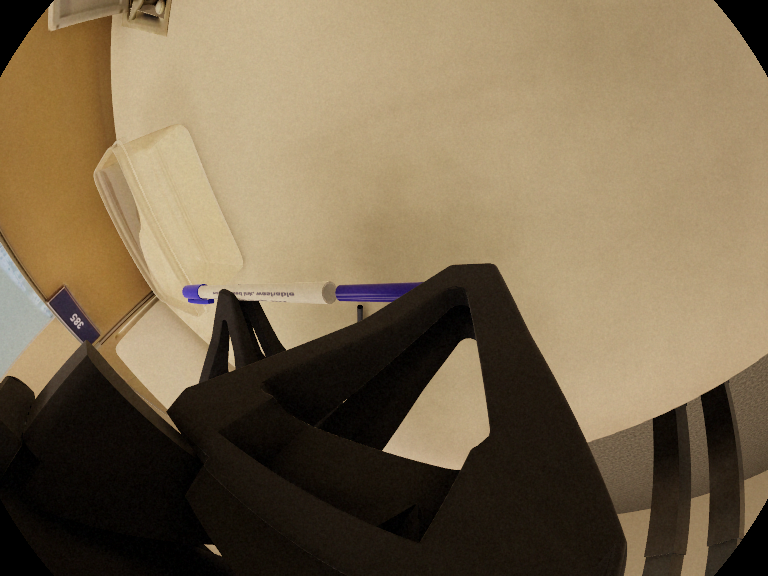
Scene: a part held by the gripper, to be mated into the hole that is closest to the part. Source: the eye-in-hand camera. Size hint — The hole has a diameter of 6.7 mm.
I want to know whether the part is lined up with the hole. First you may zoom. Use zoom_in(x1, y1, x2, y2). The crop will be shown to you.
zoom_in(300, 250, 410, 360)
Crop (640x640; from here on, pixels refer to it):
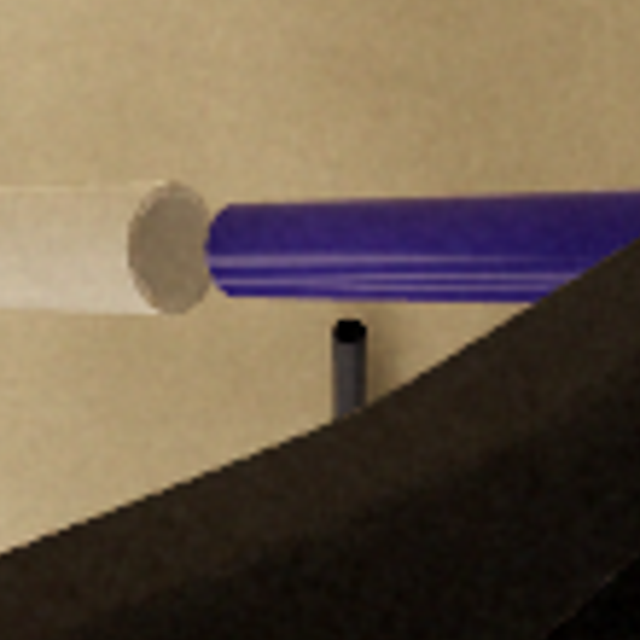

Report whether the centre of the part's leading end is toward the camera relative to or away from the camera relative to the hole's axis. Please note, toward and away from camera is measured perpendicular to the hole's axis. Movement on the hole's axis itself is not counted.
away

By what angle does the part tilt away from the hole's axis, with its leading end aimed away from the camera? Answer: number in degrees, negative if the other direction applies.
0

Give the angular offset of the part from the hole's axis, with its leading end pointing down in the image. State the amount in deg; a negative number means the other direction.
1

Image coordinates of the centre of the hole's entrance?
(174,248)

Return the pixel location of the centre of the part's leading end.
(238,250)

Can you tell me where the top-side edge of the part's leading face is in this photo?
(238,202)

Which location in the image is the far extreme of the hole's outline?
(211,249)

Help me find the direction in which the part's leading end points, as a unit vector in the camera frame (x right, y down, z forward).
[-0.83, 0.02, 0.55]

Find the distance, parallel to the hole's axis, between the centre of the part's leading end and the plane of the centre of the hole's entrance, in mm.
2.2 mm

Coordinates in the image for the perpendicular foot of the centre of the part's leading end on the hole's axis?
(200,249)

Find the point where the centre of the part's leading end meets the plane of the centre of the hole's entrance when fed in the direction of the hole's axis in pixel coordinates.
(211,250)

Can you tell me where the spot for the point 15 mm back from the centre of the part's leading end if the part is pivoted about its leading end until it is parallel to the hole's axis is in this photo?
(433,251)
